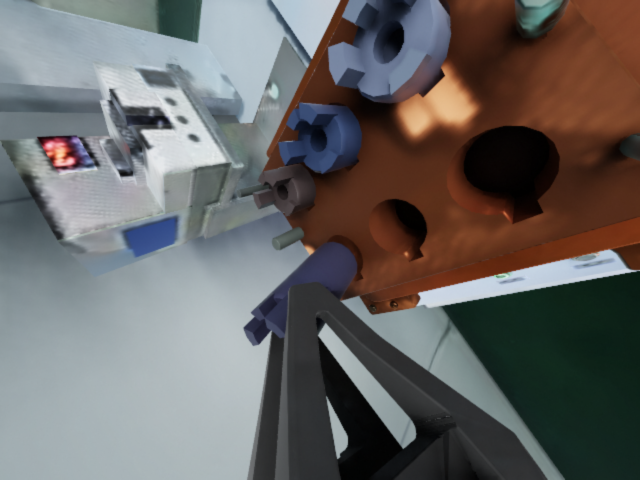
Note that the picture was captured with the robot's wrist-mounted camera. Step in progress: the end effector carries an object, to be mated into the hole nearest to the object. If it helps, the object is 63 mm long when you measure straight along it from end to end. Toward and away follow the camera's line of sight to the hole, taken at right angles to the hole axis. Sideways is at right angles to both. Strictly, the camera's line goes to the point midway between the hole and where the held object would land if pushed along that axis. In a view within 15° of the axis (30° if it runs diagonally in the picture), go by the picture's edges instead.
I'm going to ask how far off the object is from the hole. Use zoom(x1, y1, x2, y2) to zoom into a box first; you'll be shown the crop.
zoom(170, 190, 380, 400)
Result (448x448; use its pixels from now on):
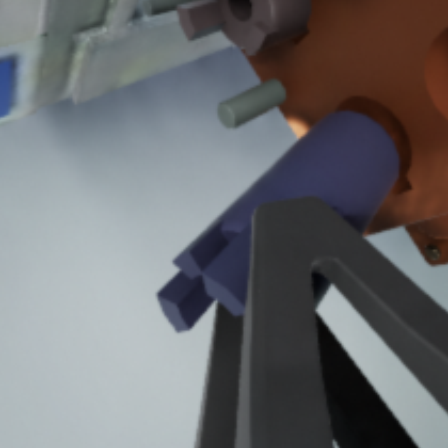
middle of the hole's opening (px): [373, 146]
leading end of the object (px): [354, 152]
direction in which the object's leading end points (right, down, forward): [0.48, -0.44, 0.76]
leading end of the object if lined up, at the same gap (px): [358, 157]
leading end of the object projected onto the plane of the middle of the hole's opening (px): [368, 141]
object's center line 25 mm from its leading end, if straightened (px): [296, 196]
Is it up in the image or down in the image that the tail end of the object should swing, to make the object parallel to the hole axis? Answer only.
up
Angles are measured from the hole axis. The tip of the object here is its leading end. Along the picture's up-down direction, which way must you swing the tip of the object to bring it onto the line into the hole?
Downward
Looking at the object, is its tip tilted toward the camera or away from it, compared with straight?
away
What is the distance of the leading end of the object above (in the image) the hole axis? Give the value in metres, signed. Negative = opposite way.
+0.002
